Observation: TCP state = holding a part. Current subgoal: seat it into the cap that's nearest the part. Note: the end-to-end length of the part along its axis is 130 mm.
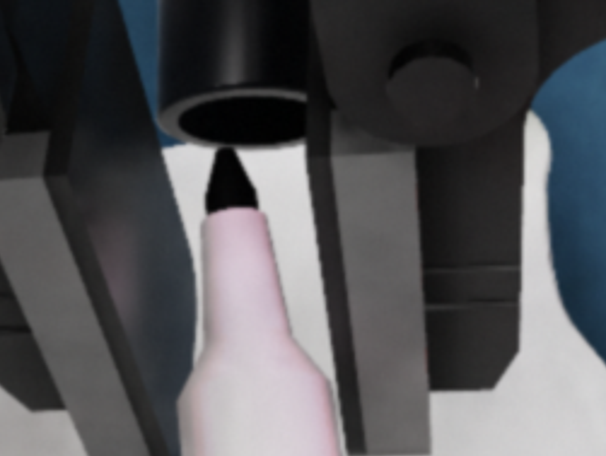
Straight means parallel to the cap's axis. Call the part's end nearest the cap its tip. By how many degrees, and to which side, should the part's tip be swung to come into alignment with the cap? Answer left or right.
6 degrees, right

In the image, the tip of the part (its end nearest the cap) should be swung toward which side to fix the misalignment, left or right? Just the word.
right

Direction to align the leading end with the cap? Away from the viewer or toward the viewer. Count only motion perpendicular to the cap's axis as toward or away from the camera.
Away

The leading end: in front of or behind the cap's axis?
In front

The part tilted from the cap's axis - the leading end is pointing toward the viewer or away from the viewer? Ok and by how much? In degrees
7° away

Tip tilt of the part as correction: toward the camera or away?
As correction, the tip should be tilted 7° toward the camera.

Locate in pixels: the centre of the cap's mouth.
(252, 121)

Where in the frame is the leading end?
(225, 151)

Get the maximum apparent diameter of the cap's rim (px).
149

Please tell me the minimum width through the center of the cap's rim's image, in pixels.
50

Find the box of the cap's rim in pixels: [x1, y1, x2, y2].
[177, 95, 326, 145]

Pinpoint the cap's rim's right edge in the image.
(327, 120)

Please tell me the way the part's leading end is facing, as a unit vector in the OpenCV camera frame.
[-0.12, -0.94, 0.31]

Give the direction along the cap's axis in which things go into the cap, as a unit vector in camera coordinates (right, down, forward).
[-0.02, -0.98, 0.20]

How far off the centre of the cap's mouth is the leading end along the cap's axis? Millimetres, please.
4 mm

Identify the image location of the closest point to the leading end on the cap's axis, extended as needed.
(253, 173)
